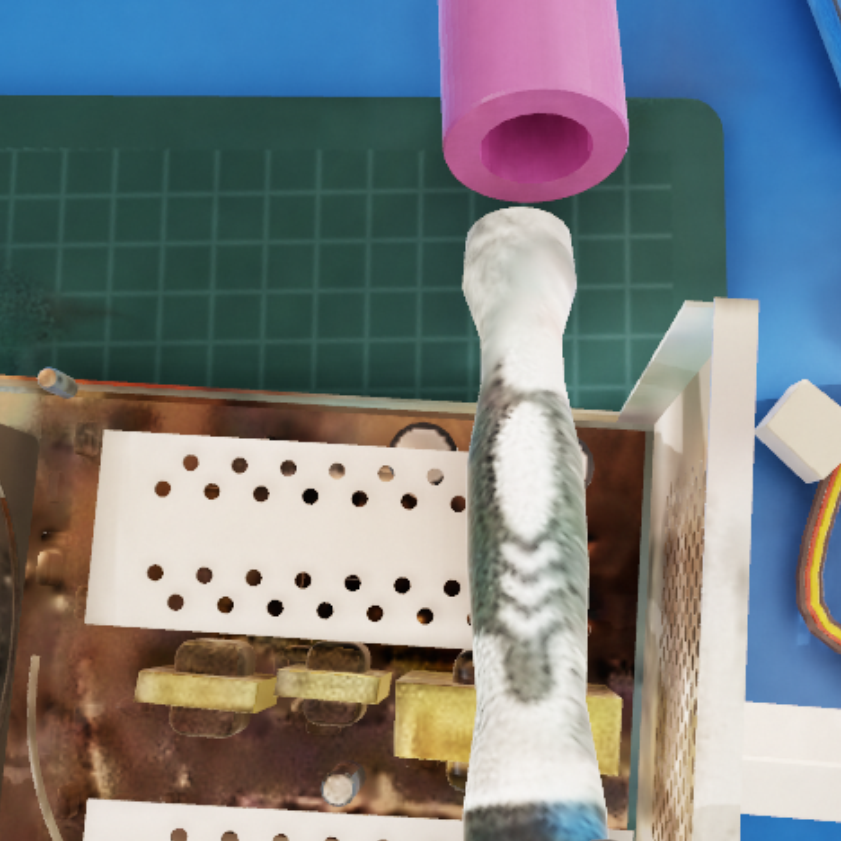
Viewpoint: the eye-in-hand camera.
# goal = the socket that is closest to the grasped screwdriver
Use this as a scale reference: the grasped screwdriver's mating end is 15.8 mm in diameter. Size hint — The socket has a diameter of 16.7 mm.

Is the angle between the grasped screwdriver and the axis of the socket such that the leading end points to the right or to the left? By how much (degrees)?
Right, 1 degree

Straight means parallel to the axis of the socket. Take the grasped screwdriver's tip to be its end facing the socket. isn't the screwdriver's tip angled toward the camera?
no

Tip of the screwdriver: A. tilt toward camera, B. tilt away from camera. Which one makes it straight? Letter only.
A

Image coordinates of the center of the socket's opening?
(536, 150)

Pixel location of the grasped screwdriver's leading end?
(518, 238)

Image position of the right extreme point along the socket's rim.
(593, 145)

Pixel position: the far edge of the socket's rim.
(537, 183)

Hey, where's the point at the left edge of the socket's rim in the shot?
(478, 154)

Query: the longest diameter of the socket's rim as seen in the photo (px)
115 px

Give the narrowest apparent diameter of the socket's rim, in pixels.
69 px

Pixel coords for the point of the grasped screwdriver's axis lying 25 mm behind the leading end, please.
(522, 388)

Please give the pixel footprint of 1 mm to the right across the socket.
6.8

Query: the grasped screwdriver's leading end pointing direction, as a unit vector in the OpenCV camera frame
[-0.01, -0.90, 0.44]

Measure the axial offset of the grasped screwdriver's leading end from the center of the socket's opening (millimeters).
14.7 mm

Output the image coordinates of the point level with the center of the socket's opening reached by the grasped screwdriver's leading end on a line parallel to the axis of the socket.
(513, 151)

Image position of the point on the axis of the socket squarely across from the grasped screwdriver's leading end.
(541, 236)
